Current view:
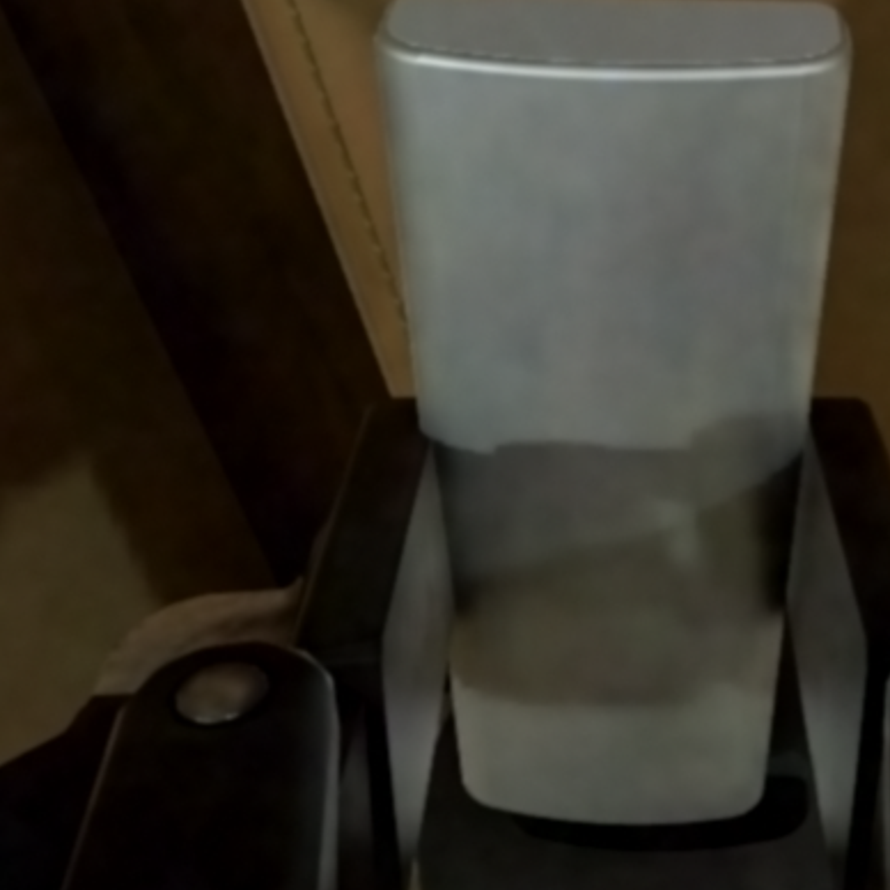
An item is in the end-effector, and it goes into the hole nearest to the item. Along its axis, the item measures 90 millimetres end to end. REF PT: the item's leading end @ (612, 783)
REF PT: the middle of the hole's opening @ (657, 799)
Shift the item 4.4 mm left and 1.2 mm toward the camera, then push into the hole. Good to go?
No. That move goes the wrong way. Swing the item's back end 6° left and 6° toward the camera, pivoting on its leading end. Shift the item 4.4 mm right and 1.2 mm toward the camera. Then slide it straight in.
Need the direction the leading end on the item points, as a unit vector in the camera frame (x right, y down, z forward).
[-0.01, 0.80, 0.60]
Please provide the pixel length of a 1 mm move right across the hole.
9.3
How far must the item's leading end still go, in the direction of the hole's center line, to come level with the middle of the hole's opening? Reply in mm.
3.7 mm
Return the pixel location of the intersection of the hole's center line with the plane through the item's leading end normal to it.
(655, 784)
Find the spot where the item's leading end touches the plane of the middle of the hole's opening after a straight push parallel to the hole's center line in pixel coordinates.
(616, 797)
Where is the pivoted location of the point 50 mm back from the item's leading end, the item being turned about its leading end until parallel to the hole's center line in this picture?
(555, 516)
